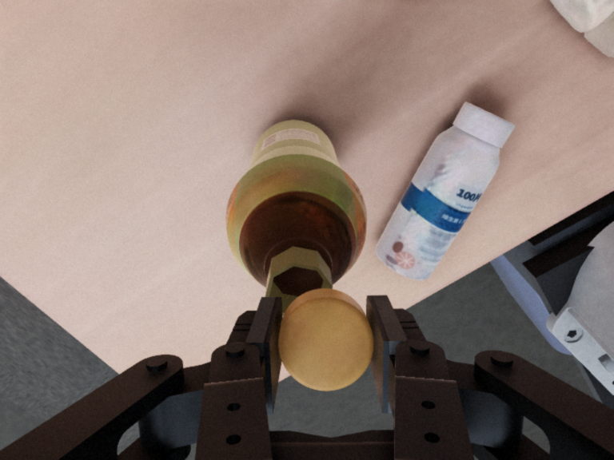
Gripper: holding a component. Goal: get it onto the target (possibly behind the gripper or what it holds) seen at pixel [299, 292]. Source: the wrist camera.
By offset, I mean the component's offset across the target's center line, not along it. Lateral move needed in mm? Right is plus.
-8.3 mm
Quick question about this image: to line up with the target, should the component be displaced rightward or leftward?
It should be displaced leftward.
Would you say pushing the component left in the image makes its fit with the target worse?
No
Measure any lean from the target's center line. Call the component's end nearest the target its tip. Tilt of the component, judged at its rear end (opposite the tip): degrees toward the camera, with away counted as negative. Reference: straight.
22.5°
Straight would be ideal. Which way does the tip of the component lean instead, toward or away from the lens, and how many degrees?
Away from the lens, 22.5°
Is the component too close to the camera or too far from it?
Too far
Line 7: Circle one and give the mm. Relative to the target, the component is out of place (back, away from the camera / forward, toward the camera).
Back, away from the camera, 6.4 mm
